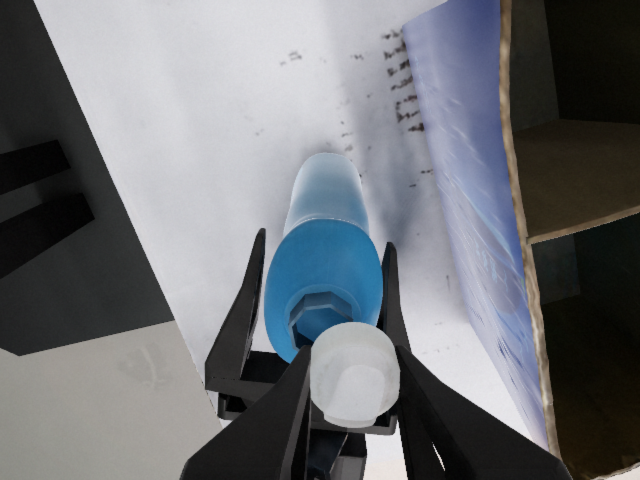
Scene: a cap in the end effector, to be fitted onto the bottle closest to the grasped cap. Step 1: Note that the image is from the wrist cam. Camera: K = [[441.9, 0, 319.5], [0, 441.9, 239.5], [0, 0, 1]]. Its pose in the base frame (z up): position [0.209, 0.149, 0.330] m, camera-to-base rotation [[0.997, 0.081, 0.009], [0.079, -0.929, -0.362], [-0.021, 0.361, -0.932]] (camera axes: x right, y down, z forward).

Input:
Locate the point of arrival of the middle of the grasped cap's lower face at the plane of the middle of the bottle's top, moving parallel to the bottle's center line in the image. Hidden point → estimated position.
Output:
(351, 344)
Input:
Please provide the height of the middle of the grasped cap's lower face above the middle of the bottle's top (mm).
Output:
9.1
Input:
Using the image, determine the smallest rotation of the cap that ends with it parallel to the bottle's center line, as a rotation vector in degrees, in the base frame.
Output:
[-1, 0, 0]
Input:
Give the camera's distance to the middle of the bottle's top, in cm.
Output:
17.3 cm
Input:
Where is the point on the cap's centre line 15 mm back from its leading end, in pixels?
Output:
(355, 386)
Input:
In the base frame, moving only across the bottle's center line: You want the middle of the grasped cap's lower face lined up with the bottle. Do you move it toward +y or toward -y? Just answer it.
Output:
+y
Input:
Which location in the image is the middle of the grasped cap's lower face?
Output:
(352, 358)
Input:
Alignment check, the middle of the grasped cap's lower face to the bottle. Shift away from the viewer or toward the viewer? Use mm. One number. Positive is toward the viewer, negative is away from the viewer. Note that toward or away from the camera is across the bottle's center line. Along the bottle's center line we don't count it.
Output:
+5.1
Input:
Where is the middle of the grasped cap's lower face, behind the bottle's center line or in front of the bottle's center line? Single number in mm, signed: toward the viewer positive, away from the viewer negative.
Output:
-5.1
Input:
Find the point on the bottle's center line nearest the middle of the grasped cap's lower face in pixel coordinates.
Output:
(321, 347)
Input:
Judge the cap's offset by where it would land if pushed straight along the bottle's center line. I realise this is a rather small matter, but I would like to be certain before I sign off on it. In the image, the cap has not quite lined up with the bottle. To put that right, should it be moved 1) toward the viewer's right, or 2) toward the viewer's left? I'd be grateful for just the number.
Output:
2
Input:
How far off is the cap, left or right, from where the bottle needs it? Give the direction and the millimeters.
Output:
11.3 mm right
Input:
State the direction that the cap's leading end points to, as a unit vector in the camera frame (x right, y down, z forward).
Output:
[0.02, -0.38, 0.93]
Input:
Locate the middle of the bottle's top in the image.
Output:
(321, 333)
